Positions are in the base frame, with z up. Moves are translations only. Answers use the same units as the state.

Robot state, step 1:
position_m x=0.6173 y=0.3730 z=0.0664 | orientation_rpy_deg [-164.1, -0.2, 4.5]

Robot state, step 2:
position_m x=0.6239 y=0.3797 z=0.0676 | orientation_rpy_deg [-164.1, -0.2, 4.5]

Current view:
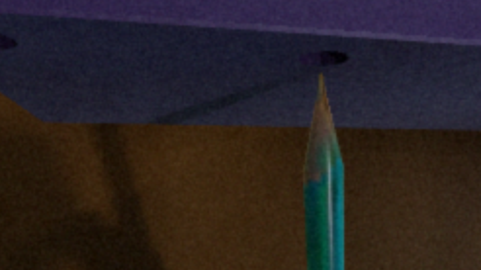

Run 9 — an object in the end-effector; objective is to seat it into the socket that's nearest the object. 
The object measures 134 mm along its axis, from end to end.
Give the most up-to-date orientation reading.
[-164.1, -0.2, 4.5]
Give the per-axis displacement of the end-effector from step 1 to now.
x=0.0066 y=0.0067 z=0.0012
